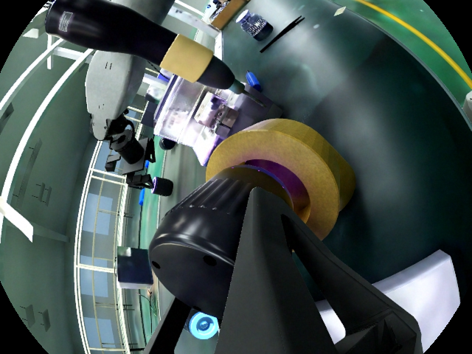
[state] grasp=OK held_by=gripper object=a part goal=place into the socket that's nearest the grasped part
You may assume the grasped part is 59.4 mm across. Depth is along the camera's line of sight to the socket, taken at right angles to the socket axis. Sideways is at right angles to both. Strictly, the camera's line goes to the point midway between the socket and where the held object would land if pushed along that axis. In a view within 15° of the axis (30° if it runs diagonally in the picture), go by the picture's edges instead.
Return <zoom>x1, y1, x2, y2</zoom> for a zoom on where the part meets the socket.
<zoom>130, 90, 350, 310</zoom>
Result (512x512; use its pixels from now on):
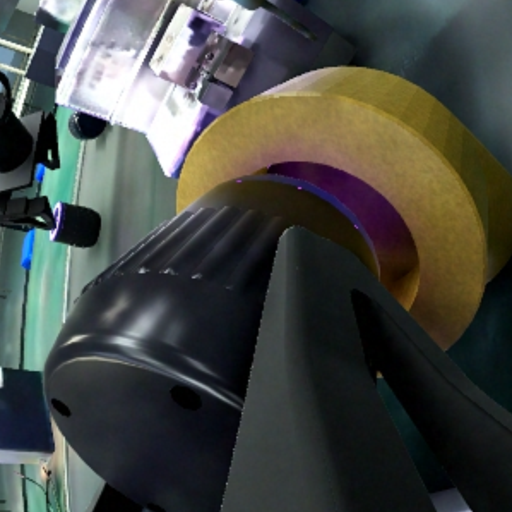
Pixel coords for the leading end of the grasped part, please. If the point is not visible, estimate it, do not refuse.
x=274, y=273
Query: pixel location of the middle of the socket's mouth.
x=312, y=262
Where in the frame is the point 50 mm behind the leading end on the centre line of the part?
x=201, y=408
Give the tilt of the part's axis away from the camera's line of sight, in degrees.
33.7 degrees
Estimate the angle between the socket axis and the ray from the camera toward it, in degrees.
41.1 degrees
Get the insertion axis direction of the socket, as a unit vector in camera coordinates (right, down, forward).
[0.49, -0.44, 0.76]
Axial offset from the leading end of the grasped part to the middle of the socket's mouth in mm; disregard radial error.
7.7 mm
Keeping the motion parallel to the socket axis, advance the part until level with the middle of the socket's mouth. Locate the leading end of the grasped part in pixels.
x=286, y=258
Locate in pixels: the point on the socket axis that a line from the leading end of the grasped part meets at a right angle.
x=302, y=278
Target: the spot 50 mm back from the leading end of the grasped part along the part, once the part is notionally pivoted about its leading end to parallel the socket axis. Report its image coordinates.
x=162, y=410
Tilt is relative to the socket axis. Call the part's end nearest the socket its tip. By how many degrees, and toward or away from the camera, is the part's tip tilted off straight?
11.9 degrees, away from the camera.
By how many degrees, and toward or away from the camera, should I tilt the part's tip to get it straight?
11.9 degrees, toward the camera.
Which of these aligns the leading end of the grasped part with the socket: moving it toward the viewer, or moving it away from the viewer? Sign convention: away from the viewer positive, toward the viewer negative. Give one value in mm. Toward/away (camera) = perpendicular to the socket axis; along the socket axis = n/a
-4.5
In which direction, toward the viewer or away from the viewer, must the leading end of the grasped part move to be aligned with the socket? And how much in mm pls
toward, 4.5 mm
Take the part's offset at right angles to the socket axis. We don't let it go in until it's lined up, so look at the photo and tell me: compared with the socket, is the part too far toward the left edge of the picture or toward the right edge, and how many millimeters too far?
Toward the left edge, 7.0 mm
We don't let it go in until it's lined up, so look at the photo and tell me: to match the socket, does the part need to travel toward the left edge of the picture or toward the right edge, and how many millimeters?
Toward the right edge, 7.0 mm
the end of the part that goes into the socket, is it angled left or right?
left
